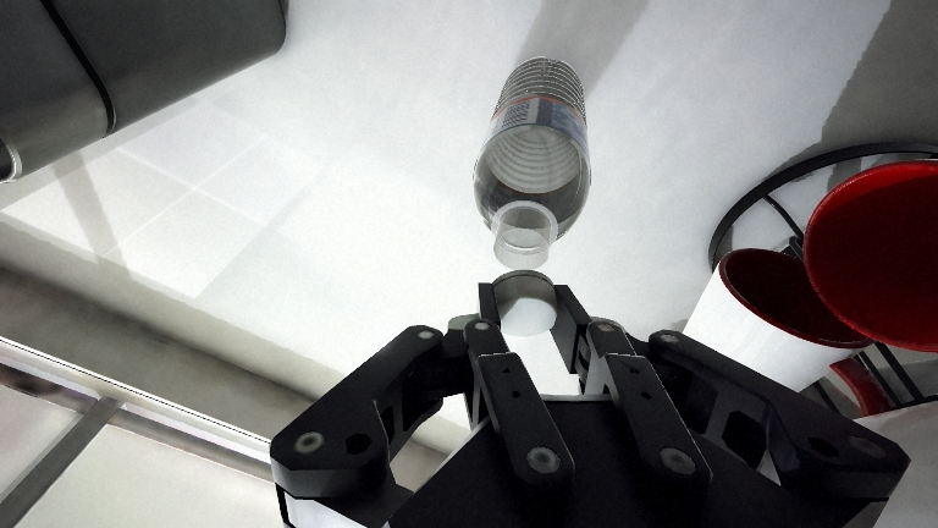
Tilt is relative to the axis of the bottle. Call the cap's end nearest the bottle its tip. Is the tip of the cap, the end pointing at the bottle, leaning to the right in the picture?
No
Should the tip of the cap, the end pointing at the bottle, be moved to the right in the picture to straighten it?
Yes
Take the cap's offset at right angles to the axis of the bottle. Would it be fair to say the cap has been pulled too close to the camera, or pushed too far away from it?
pushed
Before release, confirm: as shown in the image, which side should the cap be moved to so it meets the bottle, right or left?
Left
